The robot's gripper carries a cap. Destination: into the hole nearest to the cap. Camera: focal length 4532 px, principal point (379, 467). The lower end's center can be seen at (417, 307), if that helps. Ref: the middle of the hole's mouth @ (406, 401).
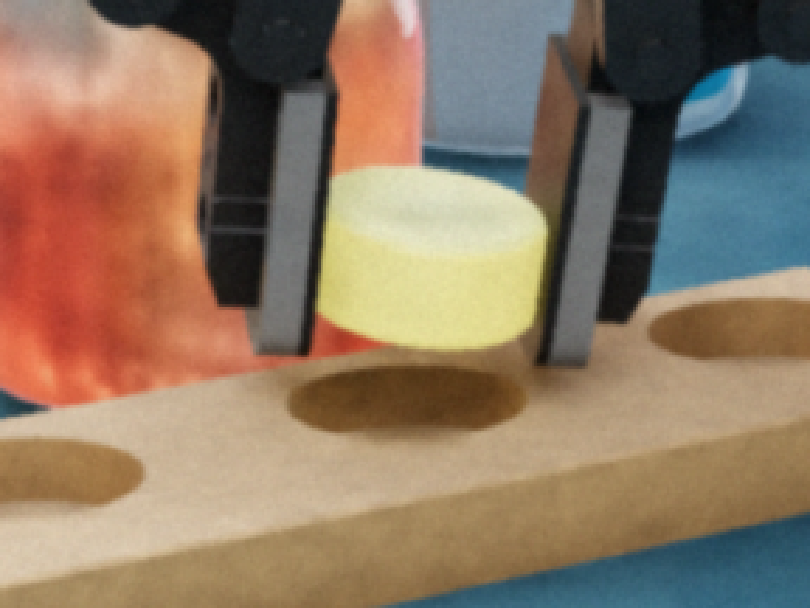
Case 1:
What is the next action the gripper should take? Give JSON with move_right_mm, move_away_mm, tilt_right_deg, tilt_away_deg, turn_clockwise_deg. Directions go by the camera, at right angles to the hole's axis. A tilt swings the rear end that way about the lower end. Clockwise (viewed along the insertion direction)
{"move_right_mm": -1.6, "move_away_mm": -3.7, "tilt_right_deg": -8, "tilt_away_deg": 5, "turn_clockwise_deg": 0}
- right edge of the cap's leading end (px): (533, 320)
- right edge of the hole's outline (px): (528, 398)
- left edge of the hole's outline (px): (285, 403)
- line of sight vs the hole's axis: 72°
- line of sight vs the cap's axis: 68°
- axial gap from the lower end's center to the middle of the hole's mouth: 11.1 mm
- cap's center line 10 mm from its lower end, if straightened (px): (416, 230)
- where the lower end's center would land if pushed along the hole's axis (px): (419, 391)
